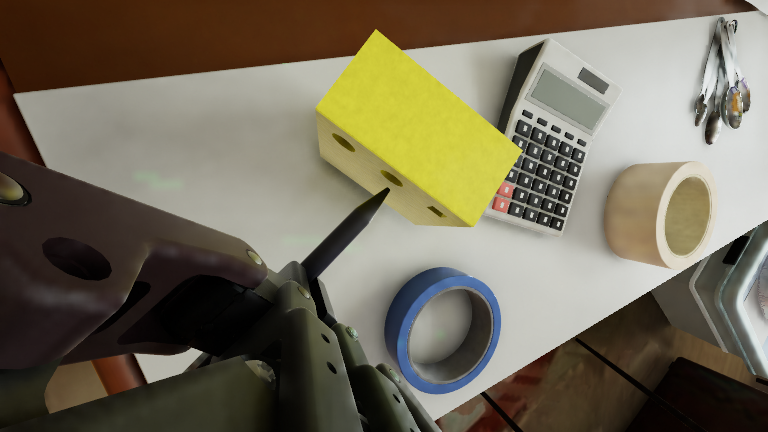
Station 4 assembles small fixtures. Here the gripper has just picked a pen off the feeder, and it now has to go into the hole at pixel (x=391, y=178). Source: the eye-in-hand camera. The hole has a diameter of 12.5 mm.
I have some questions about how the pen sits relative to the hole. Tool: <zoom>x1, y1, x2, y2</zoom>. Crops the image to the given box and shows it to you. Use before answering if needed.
<zoom>330, 150, 440, 260</zoom>
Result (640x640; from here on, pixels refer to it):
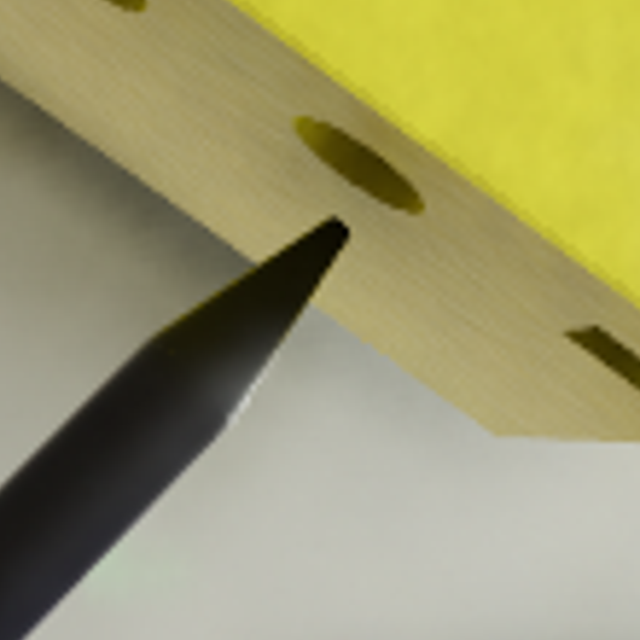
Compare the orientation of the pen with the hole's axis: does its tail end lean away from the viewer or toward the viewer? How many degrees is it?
Toward, 8°
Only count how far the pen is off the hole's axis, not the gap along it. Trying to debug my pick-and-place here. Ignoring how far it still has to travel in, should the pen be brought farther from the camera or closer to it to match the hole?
Closer
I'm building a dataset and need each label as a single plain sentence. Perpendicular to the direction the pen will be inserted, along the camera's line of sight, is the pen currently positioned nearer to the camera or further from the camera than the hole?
It is positioned further from the camera.
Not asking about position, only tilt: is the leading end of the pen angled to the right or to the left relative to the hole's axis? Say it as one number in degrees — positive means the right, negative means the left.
9
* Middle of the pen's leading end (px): [340, 226]
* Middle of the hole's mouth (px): [358, 165]
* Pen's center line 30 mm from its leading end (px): [94, 478]
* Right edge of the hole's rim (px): [424, 212]
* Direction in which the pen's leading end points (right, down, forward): [0.66, -0.70, 0.27]
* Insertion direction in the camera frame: [0.56, -0.82, 0.12]
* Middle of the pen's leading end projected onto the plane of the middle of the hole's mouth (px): [355, 204]
